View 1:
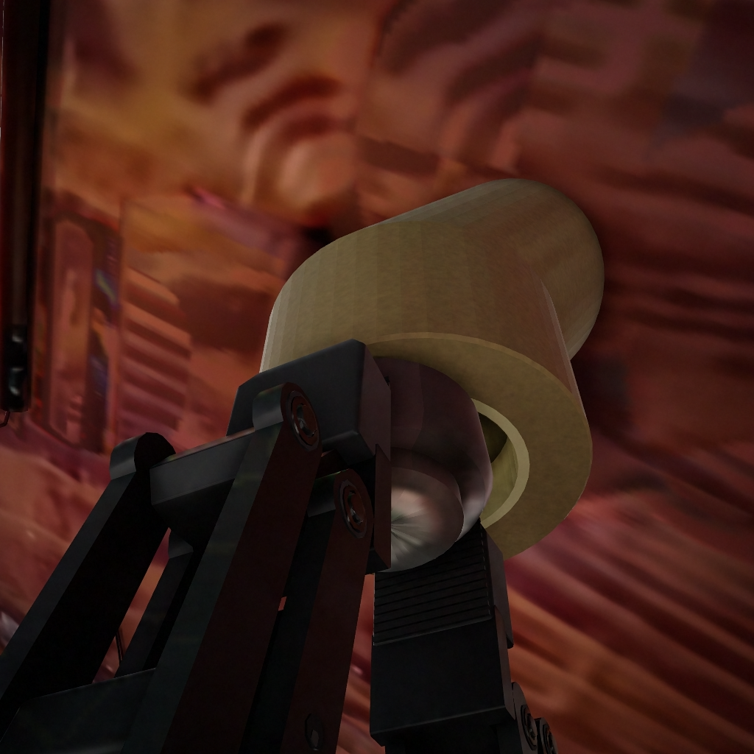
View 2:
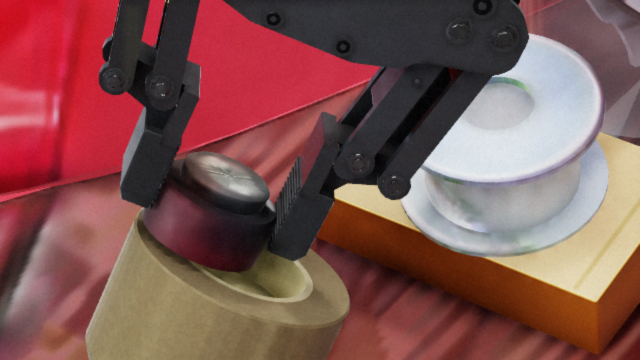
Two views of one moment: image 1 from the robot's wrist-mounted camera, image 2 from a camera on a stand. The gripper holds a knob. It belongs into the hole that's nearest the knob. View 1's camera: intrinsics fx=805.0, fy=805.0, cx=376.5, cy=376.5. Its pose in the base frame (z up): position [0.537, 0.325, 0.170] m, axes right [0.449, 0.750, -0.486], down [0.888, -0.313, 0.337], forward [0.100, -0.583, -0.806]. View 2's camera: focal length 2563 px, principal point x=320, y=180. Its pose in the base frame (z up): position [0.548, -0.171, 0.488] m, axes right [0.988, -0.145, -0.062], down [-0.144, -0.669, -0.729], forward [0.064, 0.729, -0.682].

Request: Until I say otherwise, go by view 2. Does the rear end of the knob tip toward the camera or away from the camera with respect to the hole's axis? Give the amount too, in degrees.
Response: 0°
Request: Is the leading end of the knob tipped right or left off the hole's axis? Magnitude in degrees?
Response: left, 1°
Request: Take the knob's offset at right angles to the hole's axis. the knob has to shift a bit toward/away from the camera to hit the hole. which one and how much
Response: away, 2.6 mm
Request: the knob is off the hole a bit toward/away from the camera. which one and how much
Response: toward, 2.6 mm
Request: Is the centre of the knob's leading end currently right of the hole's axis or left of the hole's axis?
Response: left
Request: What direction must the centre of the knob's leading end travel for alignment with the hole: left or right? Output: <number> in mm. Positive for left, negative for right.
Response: -11.6
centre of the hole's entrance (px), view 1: x=417, y=474
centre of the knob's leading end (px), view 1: x=382, y=433
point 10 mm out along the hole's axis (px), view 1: x=420, y=523
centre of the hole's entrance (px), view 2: x=243, y=260
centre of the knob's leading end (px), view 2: x=199, y=237
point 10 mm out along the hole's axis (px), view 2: x=260, y=224
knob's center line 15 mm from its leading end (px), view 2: x=224, y=182
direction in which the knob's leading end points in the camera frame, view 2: [-0.41, 0.84, 0.36]
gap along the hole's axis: 1.9 mm
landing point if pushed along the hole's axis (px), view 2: x=196, y=244
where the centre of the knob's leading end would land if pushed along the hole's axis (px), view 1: x=382, y=424
